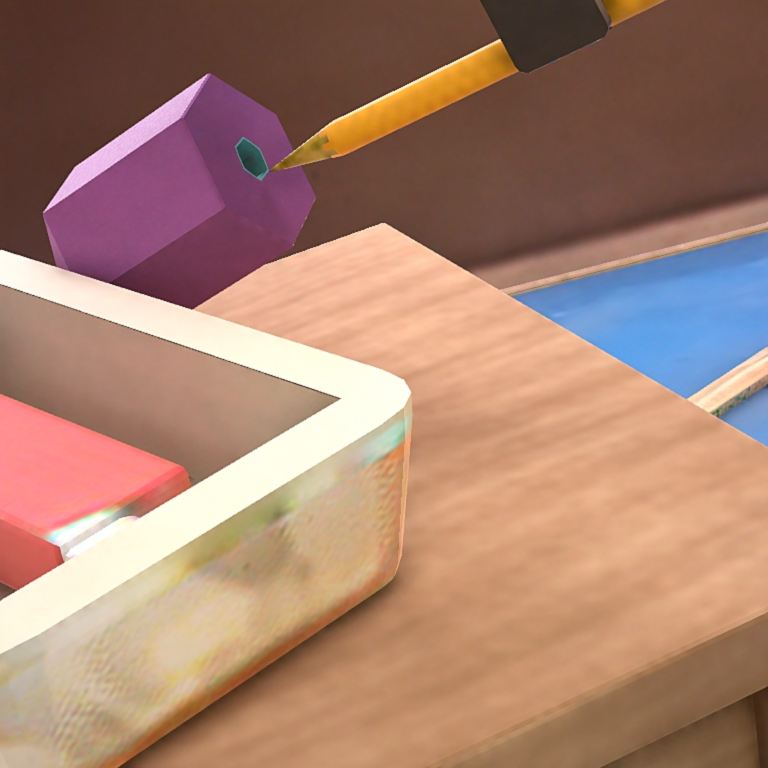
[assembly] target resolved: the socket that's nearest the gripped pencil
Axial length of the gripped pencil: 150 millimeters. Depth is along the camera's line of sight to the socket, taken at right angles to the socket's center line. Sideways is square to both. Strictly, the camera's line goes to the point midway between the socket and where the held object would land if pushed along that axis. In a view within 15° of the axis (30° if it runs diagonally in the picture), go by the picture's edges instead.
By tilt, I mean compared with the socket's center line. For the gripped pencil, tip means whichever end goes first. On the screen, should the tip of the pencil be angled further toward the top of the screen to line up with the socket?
No
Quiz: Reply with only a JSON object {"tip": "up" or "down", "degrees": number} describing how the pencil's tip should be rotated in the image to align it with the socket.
{"tip": "down", "degrees": 7}
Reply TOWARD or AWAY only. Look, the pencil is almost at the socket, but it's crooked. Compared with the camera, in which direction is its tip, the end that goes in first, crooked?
TOWARD
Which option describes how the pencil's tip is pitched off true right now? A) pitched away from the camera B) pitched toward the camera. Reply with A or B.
B
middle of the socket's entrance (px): (251, 158)
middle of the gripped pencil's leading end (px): (270, 171)
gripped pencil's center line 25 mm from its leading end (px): (360, 127)
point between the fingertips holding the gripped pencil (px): (572, 40)
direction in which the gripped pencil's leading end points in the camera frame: [-0.85, 0.36, 0.39]
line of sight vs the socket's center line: 60 degrees
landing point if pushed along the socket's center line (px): (261, 176)
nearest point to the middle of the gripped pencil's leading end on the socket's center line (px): (260, 153)
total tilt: 9 degrees
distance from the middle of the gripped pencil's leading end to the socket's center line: 4.8 mm
